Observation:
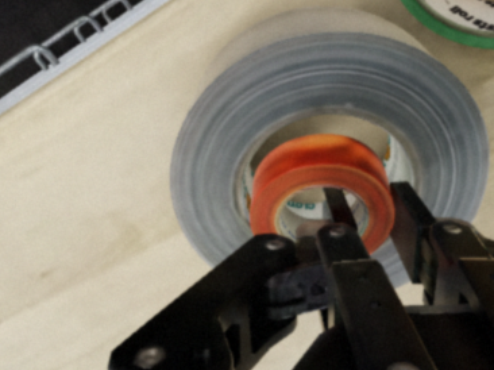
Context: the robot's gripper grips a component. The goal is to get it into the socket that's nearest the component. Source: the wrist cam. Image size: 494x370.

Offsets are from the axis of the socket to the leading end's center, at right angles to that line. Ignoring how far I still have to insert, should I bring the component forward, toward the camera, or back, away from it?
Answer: I should bring it back.

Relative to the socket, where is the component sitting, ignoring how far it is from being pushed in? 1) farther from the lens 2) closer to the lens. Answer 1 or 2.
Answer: 2

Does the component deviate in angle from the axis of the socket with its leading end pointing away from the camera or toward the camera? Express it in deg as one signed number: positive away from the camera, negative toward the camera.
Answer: -5

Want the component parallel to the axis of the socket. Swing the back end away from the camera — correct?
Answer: No

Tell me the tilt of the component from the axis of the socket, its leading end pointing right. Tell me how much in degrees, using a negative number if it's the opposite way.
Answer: 1
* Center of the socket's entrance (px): (326, 193)
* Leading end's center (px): (319, 189)
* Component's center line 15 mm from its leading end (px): (322, 214)
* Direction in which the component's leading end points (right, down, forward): [0.00, -0.61, 0.79]
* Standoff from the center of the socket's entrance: 12 mm
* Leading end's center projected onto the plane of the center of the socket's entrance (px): (316, 173)
